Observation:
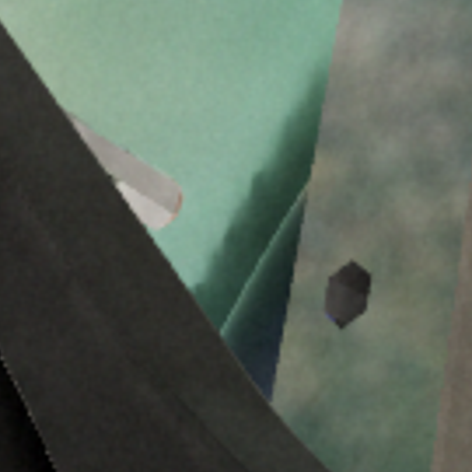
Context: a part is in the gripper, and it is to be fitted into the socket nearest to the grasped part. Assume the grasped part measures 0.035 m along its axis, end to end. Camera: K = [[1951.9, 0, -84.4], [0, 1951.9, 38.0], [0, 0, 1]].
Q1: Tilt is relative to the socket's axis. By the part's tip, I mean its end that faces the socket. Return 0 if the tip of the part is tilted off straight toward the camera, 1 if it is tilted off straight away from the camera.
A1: 0

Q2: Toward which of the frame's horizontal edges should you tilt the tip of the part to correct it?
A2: Toward the top edge

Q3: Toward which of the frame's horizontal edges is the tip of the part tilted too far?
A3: Toward the bottom edge

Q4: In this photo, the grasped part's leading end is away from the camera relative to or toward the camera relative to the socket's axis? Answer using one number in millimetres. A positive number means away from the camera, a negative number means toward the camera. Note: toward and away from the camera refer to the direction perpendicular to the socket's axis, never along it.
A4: +2

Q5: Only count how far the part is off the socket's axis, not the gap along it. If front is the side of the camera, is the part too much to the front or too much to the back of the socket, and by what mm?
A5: Too much to the back, 2 mm.

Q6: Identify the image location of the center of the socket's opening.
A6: (347, 294)

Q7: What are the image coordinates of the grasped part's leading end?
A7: (172, 208)

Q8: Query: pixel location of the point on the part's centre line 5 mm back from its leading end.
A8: (112, 170)

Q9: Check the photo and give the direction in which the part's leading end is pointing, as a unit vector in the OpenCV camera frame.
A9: [0.81, 0.51, 0.28]

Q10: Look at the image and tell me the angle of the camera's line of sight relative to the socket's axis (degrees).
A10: 52

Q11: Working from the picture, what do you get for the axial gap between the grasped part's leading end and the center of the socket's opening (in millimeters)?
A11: 14

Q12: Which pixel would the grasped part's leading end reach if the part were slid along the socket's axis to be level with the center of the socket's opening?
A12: (325, 287)

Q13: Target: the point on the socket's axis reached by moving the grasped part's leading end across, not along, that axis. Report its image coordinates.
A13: (192, 214)
